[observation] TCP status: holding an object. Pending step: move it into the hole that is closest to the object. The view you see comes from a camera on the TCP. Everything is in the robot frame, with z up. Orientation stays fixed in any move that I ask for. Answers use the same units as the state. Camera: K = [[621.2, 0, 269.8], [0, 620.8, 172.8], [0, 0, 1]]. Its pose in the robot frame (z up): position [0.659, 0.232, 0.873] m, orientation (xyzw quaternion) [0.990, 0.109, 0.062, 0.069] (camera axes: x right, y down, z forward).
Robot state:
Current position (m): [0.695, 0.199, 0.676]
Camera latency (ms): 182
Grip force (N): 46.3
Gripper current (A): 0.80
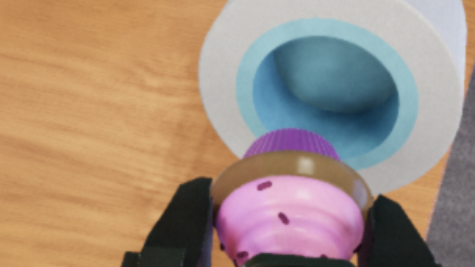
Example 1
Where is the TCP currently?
[0.695, 0.199, 0.676]
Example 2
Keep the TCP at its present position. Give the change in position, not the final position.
[0.000, 0.000, 0.000]
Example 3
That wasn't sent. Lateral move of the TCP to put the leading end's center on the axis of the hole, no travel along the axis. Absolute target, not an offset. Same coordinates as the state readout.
[0.699, 0.206, 0.683]
